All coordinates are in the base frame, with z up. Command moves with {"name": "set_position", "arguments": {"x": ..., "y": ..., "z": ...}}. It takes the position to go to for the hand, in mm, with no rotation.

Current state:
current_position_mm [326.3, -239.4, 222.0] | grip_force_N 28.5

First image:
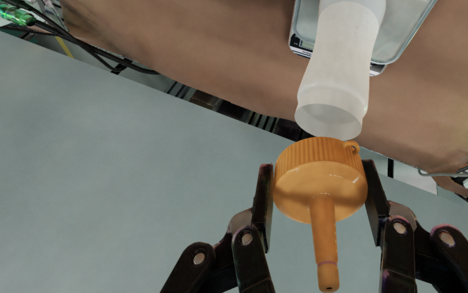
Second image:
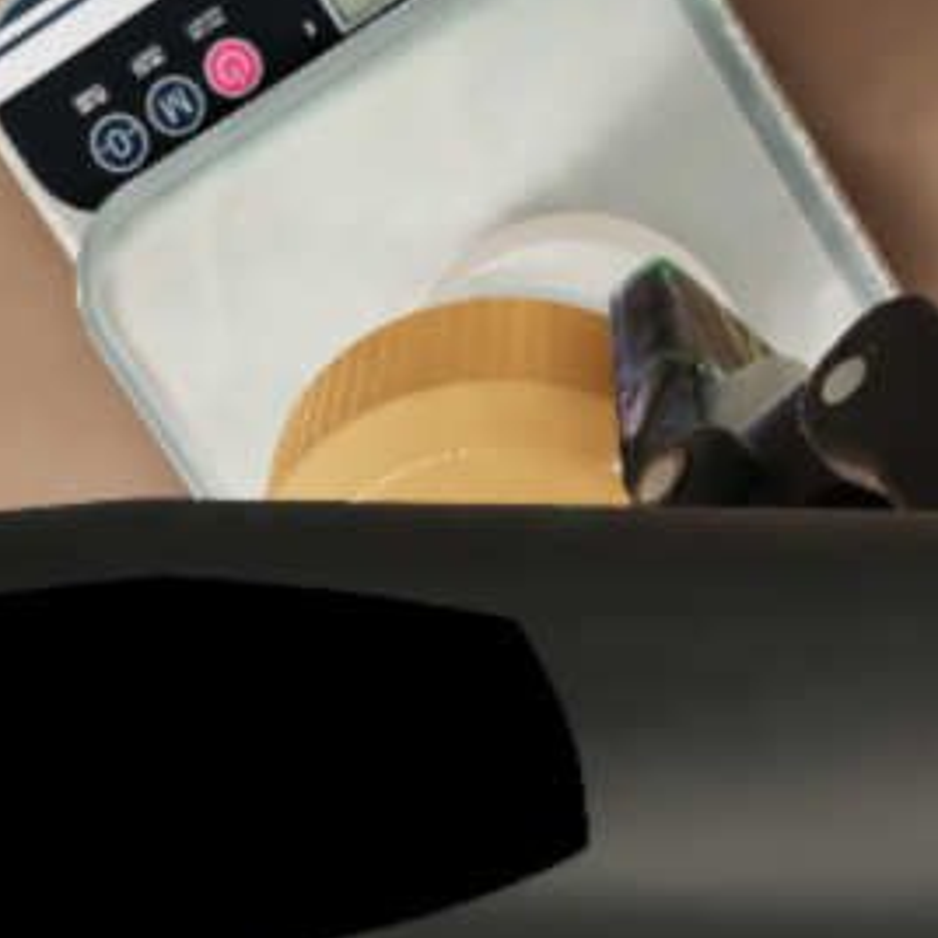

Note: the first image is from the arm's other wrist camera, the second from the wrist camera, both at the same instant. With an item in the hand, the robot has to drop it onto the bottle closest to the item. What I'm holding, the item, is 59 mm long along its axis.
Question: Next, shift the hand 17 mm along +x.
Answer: {"name": "set_position", "arguments": {"x": 343.3, "y": -239.4, "z": 222.0}}

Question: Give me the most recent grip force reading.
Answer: 28.5 N
